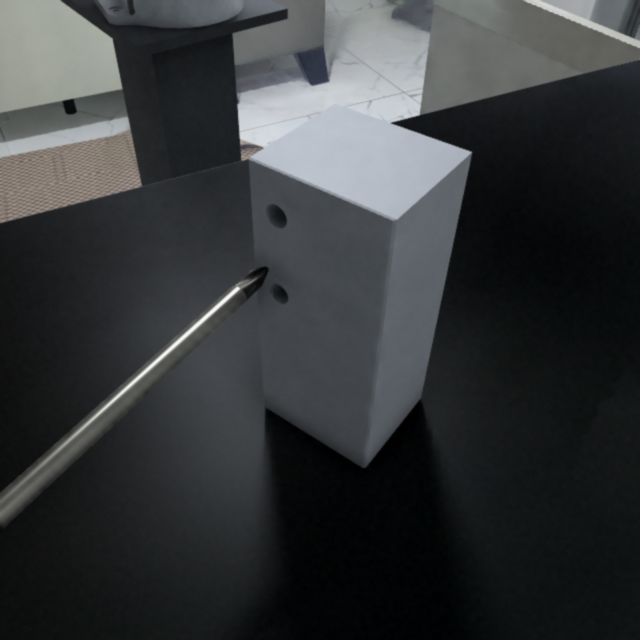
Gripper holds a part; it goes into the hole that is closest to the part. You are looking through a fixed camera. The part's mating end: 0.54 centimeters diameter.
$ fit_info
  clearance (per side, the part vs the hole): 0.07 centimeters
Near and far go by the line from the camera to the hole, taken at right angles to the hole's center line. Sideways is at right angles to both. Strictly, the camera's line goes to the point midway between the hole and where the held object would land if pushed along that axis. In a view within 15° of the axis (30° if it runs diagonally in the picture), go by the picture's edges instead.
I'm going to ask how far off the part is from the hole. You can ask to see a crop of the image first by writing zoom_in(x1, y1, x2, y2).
zoom_in(180, 180, 330, 330)
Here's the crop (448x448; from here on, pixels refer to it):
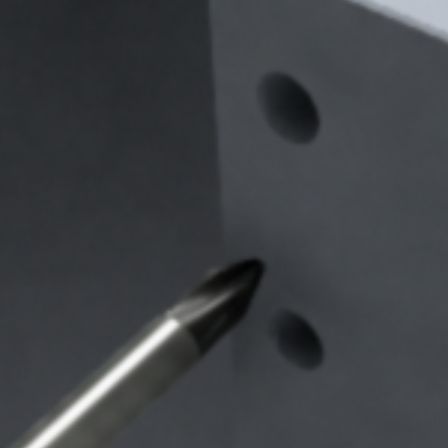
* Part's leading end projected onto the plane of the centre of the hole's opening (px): x=268, y=258
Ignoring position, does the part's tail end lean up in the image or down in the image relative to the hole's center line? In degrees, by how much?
3 deg down
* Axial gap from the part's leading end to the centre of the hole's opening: 1.0 mm
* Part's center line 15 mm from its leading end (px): x=160, y=354
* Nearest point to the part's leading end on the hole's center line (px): x=288, y=345
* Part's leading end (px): x=260, y=264
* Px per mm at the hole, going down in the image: 10.5
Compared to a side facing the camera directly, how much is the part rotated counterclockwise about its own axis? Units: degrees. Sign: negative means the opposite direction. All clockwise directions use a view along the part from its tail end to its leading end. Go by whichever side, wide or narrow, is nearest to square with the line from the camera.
+31
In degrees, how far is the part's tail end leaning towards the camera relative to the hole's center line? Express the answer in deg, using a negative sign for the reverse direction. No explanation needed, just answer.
+3
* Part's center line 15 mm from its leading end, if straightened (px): x=152, y=351
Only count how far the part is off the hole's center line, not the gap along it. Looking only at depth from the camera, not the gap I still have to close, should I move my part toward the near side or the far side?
Toward the far side.
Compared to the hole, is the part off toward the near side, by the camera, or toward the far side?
Toward the near side, 5.0 mm.
